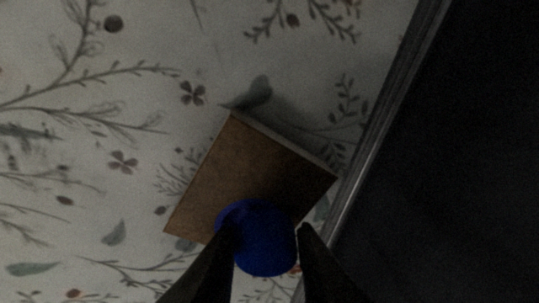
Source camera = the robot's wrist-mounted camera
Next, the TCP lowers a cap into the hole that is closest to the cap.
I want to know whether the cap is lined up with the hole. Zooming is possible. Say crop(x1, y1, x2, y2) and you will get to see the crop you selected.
crop(170, 143, 330, 303)
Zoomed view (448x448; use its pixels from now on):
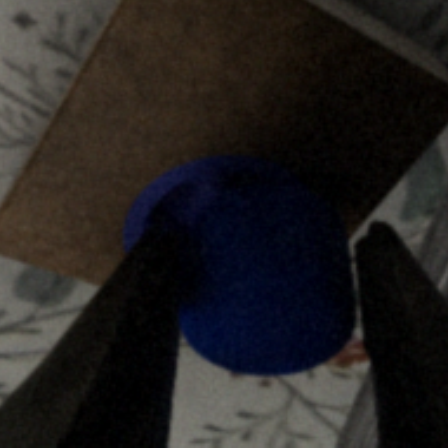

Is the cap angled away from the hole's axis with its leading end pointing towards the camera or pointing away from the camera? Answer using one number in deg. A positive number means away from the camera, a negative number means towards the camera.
-4

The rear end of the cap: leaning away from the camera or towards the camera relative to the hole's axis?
Away

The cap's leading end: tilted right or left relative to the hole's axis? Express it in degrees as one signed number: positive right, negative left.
+7

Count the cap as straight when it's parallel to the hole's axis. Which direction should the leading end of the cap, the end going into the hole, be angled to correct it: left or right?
left

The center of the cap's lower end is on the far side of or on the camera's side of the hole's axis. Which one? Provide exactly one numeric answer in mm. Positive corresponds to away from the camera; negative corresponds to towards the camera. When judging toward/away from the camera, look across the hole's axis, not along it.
-2

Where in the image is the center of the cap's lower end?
[268, 240]

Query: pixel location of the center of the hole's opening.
[224, 234]

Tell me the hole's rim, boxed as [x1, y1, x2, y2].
[143, 171, 302, 291]

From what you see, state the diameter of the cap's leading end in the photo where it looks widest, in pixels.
157

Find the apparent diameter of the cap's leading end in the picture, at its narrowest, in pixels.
107

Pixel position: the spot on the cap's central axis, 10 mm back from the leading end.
[268, 288]

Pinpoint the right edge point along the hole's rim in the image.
[302, 223]

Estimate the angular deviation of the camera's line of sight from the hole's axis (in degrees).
46

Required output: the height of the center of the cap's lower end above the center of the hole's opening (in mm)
5

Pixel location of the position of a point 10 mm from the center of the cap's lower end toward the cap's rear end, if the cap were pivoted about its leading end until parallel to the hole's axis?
[275, 285]

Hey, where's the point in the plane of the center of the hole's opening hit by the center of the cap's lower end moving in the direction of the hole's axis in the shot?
[265, 220]

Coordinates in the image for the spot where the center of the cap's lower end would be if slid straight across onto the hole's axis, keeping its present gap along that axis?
[225, 255]

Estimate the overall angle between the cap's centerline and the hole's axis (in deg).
8
